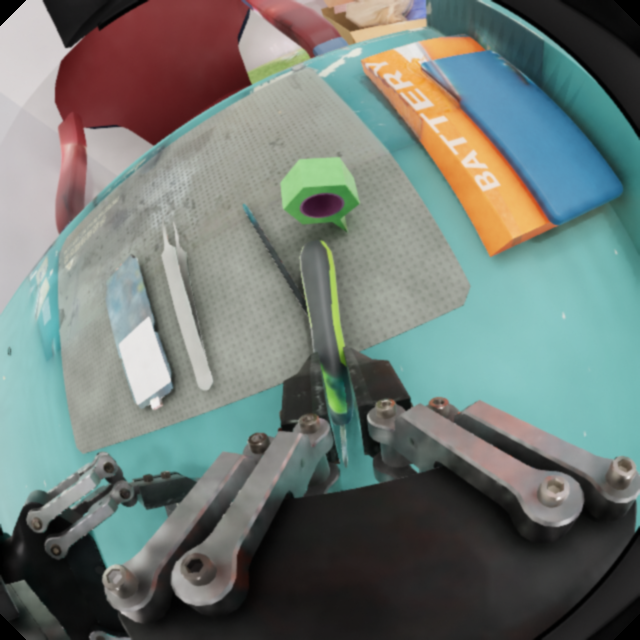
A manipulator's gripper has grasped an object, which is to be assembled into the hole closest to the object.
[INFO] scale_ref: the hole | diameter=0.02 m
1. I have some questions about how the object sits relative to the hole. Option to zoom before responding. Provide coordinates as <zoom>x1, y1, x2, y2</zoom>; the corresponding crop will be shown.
<zoom>220, 160, 420, 360</zoom>
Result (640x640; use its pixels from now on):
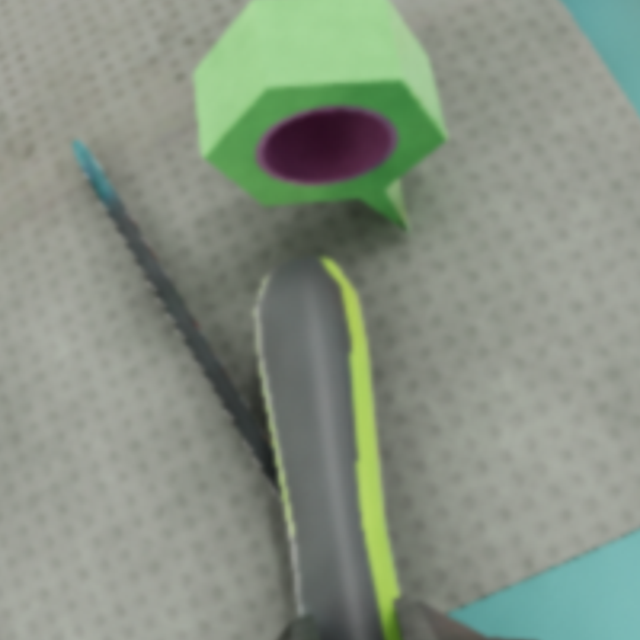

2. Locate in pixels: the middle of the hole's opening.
(326, 147)

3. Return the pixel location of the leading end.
(301, 268)

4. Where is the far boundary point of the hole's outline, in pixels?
(330, 180)

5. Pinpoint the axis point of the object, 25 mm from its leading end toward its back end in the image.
(322, 409)

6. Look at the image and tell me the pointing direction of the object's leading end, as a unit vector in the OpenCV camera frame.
[-0.14, -0.97, 0.20]

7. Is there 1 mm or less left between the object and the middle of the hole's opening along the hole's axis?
No

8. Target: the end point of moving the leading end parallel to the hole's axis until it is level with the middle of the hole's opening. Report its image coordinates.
(292, 206)

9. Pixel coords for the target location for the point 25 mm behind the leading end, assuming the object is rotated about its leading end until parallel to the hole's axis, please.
(321, 409)

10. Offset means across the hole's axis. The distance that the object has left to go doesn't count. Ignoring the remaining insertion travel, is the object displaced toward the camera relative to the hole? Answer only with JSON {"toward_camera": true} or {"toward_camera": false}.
{"toward_camera": false}

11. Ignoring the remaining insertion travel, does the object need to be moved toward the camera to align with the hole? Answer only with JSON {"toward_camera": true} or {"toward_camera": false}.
{"toward_camera": true}
